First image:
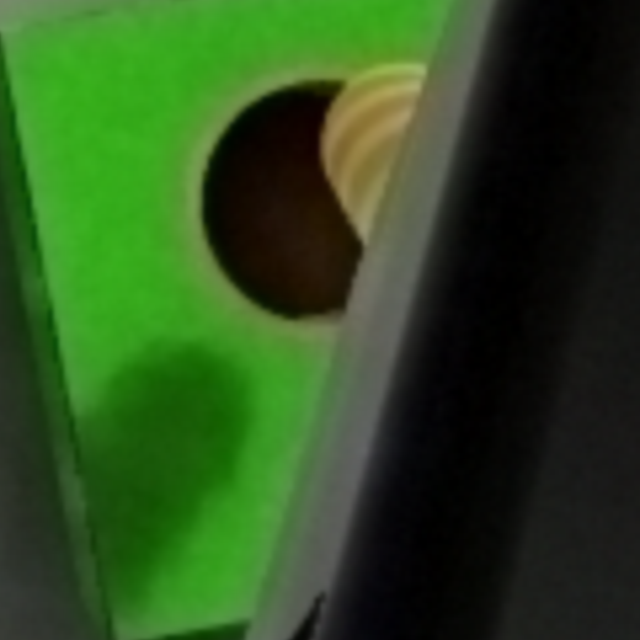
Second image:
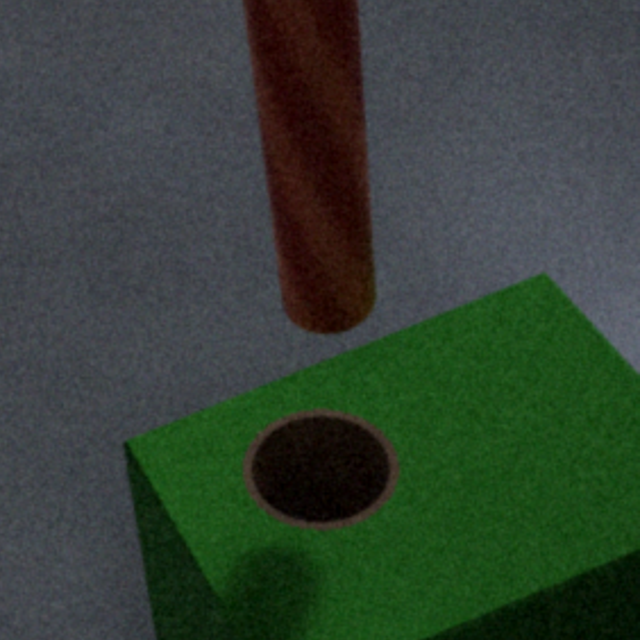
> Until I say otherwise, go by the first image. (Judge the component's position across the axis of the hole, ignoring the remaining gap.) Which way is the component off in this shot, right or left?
It's off to the right.
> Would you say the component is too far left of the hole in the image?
No
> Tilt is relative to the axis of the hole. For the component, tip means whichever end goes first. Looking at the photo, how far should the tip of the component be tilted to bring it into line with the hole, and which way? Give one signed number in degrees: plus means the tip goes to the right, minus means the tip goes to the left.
-4°
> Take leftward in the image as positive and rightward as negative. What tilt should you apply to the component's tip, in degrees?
4°
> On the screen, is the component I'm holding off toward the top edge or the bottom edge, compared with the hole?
top
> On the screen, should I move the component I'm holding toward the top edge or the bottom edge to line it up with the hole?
bottom
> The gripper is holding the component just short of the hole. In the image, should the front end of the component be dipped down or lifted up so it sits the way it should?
down
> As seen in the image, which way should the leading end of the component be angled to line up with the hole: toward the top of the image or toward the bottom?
bottom
